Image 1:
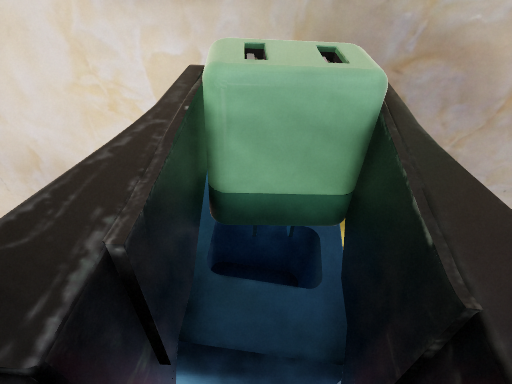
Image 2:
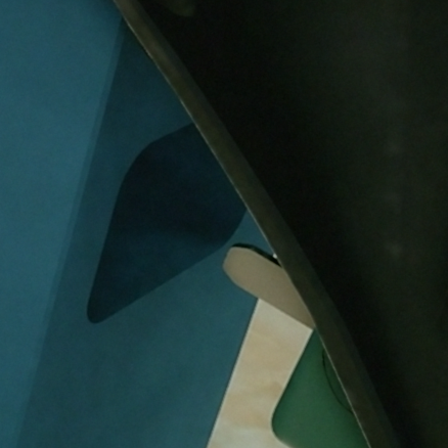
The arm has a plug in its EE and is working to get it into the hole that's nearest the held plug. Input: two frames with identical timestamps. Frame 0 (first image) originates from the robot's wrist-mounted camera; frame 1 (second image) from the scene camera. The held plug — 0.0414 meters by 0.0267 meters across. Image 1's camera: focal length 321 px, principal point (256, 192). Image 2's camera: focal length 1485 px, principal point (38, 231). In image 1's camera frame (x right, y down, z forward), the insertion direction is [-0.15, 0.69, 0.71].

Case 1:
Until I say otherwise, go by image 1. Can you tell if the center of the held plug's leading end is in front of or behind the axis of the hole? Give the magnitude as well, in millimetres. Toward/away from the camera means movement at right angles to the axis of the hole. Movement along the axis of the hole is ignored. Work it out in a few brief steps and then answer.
Image 1: leading end at (271, 233), hole at (266, 248)
Image 2: leading end at (249, 233), hole at (189, 200)
Let g be the gap along the axis, d the offset away from image 1's camera, and s the offset to the right in image 1
s ≈ 0.1 mm
In image 1 it looks 5.7 mm out along the axis: 0.58 g + 0.82 d = 5.7
In image 2 it looks 9.1 mm out along the axis: 0.93 g + 0.12 d - 0.34 s = 9.1
Solving: g = 9.8 mm, d = 0.0 mm
Answer: 0.0 mm
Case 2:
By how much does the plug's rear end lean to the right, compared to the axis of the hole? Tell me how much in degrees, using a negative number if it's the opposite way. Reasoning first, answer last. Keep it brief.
Leading end at (271, 233)
50 mm back along its center line: (287, 100)
If it were straight, that would be at (308, 112)
The difference has a component of 23.7 px to the left
At about 3.97 px/mm, that's 23.7 / 3.97 = 6.0 mm
Its rear end leans asin(6.0 / 50) = 7° that way, so its leading end points to the right
Answer: -7
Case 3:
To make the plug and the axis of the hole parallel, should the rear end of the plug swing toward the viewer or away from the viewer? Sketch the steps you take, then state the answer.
If it were straight, the plug would be seen about 38° from end-on
It's seen about 43° from end-on
Its rear end leans 43 - 38 = 5° away from the viewer, so its leading end points toward the viewer
Answer: Toward
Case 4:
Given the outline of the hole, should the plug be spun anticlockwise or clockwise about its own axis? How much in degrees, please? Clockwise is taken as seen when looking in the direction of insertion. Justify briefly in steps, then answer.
Across its leading end, its midline runs from (251, 232) to (291, 233)
Matched to the hole, that would run from (251, 231) to (291, 235)
So it's rolled about 6° anticlockwise
Answer: Clockwise, 6 degrees
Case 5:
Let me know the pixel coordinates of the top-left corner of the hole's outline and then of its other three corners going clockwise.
(217, 211), (319, 228), (323, 291), (203, 272)
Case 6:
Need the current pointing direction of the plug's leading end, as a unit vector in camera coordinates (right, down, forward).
[-0.05, 0.77, 0.64]
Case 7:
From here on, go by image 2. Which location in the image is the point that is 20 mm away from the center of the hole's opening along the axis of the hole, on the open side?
(314, 267)
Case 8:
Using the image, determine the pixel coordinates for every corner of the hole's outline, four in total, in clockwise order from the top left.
(129, 152), (291, 75), (237, 238), (78, 336)
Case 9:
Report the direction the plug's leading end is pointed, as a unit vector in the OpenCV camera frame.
[-0.81, -0.50, 0.30]
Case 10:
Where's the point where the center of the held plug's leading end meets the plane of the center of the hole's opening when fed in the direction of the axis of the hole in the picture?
(188, 200)
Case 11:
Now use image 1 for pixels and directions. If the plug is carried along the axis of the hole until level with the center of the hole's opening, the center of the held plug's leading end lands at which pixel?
(266, 248)
